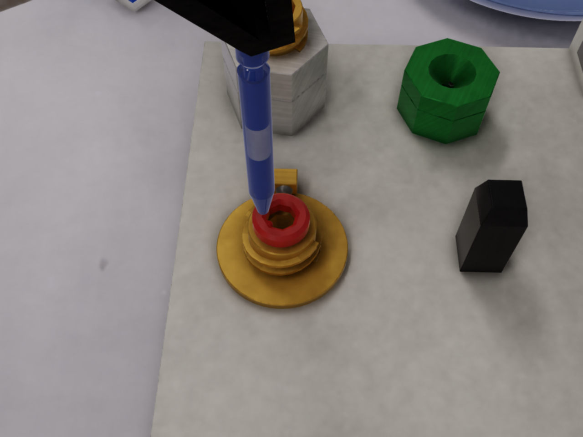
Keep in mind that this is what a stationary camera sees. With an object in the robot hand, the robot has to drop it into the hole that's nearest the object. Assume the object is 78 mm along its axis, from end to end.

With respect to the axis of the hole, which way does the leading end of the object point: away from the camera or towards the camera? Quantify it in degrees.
2° towards
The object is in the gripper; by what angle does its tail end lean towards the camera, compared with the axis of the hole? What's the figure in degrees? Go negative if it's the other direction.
-2
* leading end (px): (263, 210)
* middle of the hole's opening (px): (280, 214)
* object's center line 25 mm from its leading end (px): (259, 158)
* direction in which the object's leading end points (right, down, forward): [0.00, 0.56, 0.83]
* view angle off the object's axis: 35°
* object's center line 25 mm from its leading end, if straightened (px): (259, 160)
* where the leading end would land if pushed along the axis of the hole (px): (263, 217)
